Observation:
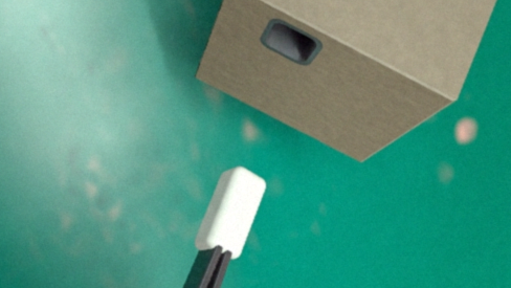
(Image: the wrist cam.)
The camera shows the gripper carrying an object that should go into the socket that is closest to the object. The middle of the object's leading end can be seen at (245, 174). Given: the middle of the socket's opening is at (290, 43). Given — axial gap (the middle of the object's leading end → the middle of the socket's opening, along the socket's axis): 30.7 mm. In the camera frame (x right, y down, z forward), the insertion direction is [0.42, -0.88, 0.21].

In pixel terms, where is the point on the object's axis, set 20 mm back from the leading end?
(212, 258)

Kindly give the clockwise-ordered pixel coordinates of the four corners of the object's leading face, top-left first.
(220, 169), (239, 161), (271, 180), (250, 187)

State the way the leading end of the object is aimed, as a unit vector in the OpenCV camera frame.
[0.36, -0.89, 0.28]

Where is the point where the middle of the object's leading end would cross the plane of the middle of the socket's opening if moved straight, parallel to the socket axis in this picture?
(300, 58)

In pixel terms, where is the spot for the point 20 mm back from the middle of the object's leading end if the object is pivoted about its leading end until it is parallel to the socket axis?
(206, 257)

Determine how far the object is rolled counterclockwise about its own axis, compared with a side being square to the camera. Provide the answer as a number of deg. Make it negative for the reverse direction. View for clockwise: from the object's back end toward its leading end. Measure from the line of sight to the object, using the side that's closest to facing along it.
-24

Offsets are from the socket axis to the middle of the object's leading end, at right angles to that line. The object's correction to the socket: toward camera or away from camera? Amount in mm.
Toward camera, 4.0 mm.

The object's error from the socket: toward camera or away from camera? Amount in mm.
Away from camera, 4.0 mm.

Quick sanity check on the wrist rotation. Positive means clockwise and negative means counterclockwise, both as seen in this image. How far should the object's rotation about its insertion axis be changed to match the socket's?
-17°

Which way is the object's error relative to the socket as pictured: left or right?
Right

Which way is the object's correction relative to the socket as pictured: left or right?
Left

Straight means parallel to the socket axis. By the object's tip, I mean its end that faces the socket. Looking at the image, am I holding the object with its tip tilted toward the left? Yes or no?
Yes

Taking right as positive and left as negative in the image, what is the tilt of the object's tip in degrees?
-3°

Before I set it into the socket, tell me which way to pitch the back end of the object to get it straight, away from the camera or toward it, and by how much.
Away from the camera by 4°

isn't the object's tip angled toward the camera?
no
